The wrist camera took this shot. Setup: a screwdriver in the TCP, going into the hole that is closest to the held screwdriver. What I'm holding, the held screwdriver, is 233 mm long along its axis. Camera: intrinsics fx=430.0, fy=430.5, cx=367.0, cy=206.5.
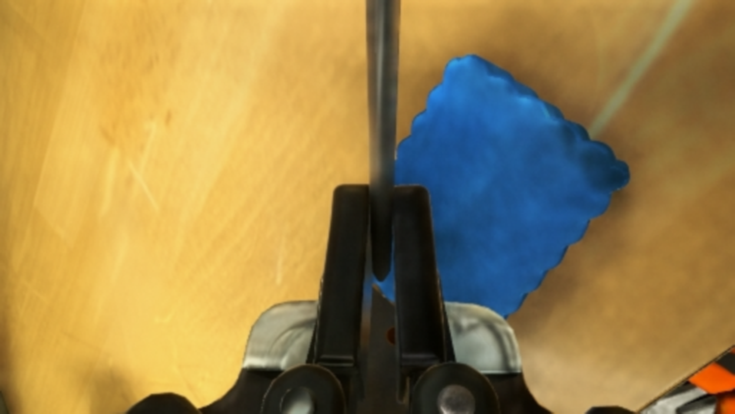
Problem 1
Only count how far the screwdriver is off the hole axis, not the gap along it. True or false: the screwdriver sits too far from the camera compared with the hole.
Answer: False
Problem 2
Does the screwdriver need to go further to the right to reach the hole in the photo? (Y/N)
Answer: Y
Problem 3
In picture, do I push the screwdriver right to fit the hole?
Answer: Yes
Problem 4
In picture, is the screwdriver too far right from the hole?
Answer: No
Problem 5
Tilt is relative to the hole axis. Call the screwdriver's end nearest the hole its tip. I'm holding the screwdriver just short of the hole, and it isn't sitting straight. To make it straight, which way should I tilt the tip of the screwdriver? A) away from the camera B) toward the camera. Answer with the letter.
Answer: B
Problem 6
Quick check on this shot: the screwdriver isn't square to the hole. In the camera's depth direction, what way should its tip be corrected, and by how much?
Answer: Toward the camera, 8°
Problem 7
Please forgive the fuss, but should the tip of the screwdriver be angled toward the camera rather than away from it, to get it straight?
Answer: Yes
